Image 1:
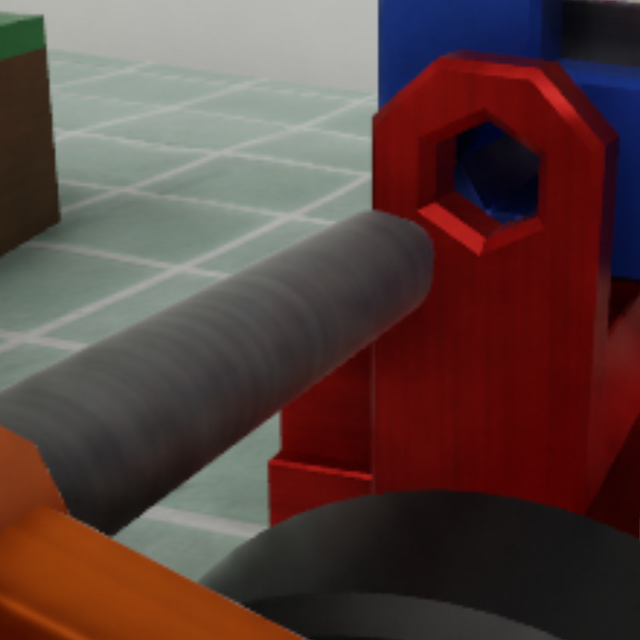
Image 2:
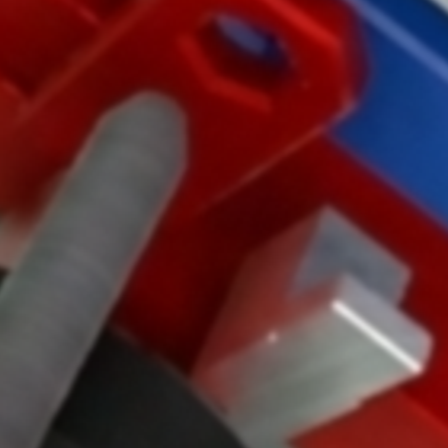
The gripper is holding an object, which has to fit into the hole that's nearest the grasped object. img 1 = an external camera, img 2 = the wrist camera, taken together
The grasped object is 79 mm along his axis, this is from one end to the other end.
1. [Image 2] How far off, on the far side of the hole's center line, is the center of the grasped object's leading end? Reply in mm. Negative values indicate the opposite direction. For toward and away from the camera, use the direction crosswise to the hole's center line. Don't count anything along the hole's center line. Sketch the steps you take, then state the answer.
Image 2: leading end at x=162, y=109, hole at x=240, y=62
Image 1: leading end at x=405, y=248, hole at x=481, y=183
Let g be the gap along the axis, d the offset away from image 2's camera, and s the offset to the right in image 2
s ≈ -3.9 mm
In image 2 it looks 6.7 mm out along the axis: 0.81 g + 0.59 d + 0.01 s = 6.7
In image 1 it looks 1.0 mm across the axis (down is positive): 0.91 d + 0.42 s = 1.0
Solving: g = 6.2 mm, d = 2.9 mm
Answer: 2.9
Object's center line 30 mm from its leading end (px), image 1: x=84, y=447
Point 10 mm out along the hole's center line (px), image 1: x=423, y=220
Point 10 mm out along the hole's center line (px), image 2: x=194, y=150
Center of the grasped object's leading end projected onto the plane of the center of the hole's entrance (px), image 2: x=190, y=57
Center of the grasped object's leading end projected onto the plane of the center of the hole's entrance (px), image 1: x=442, y=223
